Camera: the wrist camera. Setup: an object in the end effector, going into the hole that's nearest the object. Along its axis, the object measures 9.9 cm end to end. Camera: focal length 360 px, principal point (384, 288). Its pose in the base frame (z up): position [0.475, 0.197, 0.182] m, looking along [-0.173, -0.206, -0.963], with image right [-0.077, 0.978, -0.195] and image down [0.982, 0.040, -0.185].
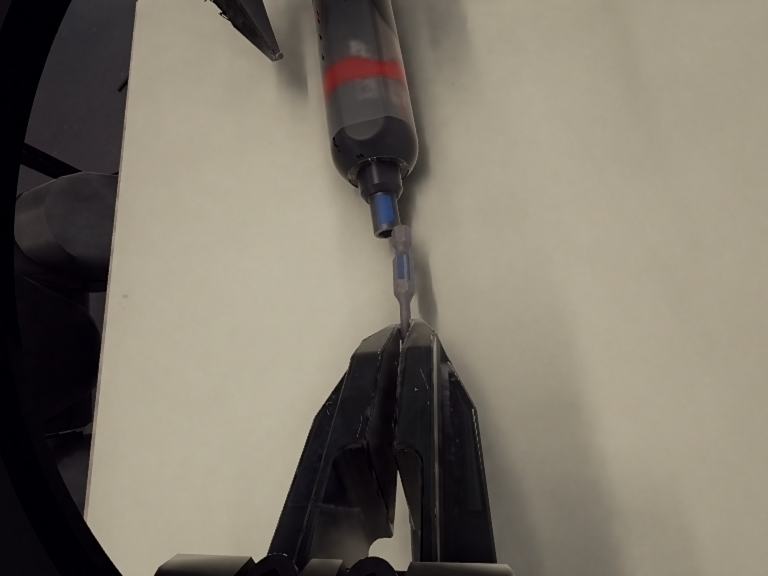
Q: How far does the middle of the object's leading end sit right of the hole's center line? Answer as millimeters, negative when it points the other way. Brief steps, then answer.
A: Leading end at (401, 228), hole at (388, 233)
Gap along the axis ≈ 0.8 mm
Pushed straight in, it lands at (400, 226)
Its miss has a component of 13.7 px right
Scale that way ≈ 2.75 px/mm
Offset = 13.7 / 2.75 = 5.0 mm
Final answer: 5.0
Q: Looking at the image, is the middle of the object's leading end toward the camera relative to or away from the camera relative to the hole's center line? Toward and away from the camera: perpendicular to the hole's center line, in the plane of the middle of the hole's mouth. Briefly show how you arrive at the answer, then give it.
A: Leading end at (401, 228), hole at (388, 233)
Gap along the axis ≈ 0.8 mm
Pushed straight in, it lands at (400, 226)
Its miss has a component of 5.0 px toward the camera
Scale that way ≈ 1.01 px/mm
Offset = 5.0 / 1.01 = 5.0 mm
Final answer: Toward
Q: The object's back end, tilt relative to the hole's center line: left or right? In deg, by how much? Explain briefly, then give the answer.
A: Leading end at (401, 228)
50 mm back along its center line: (408, 369)
If it were straight, that would be at (425, 370)
The difference has a component of 16.3 px left
At about 3.19 px/mm, that's 16.3 / 3.19 = 5.1 mm
Its back end leans asin(5.1 / 50) = 6° that way, so its leading end points right
Final answer: Left, 6°
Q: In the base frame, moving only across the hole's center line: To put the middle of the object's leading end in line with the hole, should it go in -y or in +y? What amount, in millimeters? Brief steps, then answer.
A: Move right ≈ -5.0 mm, along [-0.22, 0.97, -0.11]
Move away from the camera ≈ 4.9 mm, along [0.03, -0.11, -0.99]
y: -5.0 × 0.97 + 4.9 × -0.11 = -5.4 mm
Final answer: -y, 5.4 mm
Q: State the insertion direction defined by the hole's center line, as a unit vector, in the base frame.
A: [-0.97, -0.23, 0.00]
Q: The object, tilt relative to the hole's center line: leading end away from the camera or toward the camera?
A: Away
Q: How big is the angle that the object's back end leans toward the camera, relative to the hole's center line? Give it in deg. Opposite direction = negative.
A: 12
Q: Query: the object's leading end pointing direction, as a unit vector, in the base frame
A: [-0.97, -0.14, -0.22]
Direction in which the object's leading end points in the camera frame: [-0.02, -0.91, 0.41]
